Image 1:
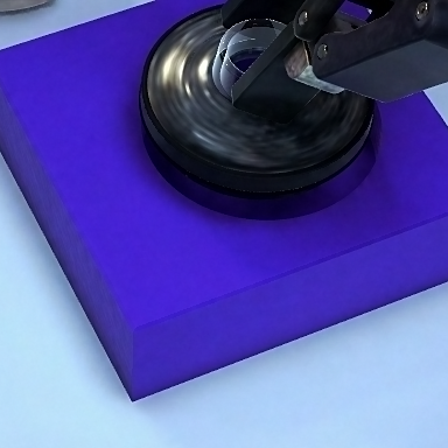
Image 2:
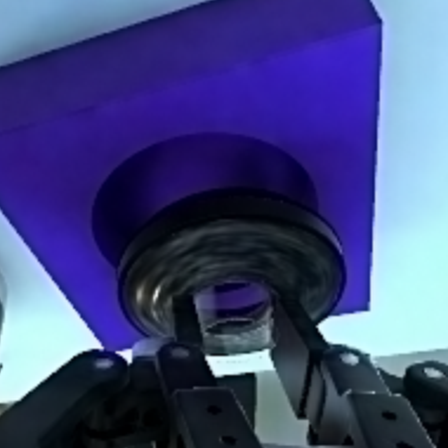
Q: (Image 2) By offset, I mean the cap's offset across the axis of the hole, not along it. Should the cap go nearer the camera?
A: Yes

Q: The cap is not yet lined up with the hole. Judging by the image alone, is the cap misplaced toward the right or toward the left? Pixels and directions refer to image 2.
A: Toward the right

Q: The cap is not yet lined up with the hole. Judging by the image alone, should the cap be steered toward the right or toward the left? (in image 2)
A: Toward the left
